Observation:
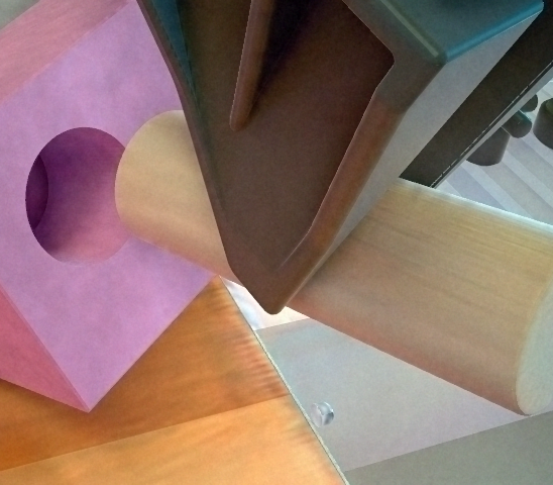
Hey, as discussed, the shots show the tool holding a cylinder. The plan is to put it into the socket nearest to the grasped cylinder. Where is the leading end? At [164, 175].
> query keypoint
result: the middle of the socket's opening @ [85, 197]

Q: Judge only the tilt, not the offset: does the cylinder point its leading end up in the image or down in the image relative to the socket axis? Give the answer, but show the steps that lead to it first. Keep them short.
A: Leading end at [164, 175]
50 mm back along its center line: [355, 249]
If it were straight, that would be at [348, 185]
The difference has a component of 64.2 px down in the image
At about 5.7 px/mm, that's 64.2 / 5.7 = 11.3 mm
Its back end leans asin(11.3 / 50) = 13° that way, so its leading end points up in the image
Answer: Up
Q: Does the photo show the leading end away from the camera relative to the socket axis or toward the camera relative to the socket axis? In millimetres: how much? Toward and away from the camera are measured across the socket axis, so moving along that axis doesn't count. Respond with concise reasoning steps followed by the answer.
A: Leading end at [164, 175], socket at [85, 197]
Gap along the axis ≈ 13.9 mm
Pushed straight in, it lands at [125, 173]
Its miss has a component of 37.8 px away from the camera
Scale that way ≈ 3.67 px/mm
Offset = 37.8 / 3.67 = 10.3 mm
Answer: Away, 10.3 mm
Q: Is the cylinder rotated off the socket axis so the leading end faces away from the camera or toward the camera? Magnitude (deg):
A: Toward, 6 deg
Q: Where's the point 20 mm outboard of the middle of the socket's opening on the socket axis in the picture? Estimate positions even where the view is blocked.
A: [142, 202]
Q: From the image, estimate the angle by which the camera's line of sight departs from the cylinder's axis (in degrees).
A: 47 deg
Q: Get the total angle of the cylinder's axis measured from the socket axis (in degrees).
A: 14 deg
